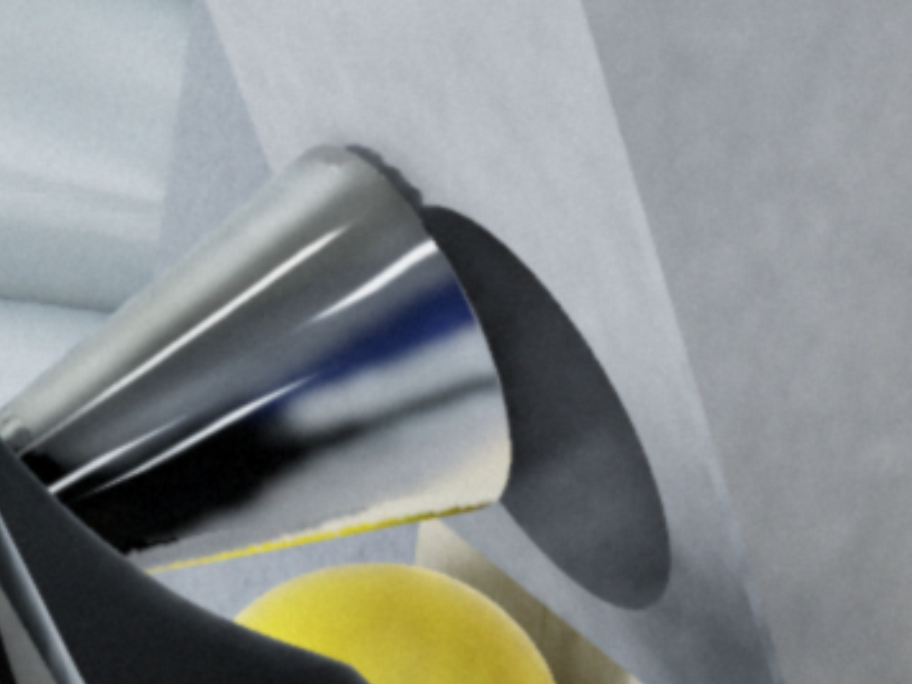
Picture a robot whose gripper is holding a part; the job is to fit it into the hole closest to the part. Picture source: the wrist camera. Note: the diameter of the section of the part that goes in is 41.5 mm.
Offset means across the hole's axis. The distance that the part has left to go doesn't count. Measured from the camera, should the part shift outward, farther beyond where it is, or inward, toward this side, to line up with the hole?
Inward

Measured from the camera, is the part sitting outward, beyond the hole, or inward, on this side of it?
Outward

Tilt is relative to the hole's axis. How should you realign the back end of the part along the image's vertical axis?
Tilt it down

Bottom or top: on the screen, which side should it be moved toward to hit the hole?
bottom

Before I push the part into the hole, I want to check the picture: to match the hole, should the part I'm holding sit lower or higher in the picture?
lower

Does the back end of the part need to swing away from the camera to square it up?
Yes

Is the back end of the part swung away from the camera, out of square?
No

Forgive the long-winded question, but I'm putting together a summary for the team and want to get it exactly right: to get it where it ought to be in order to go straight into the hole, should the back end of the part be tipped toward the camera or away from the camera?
Away
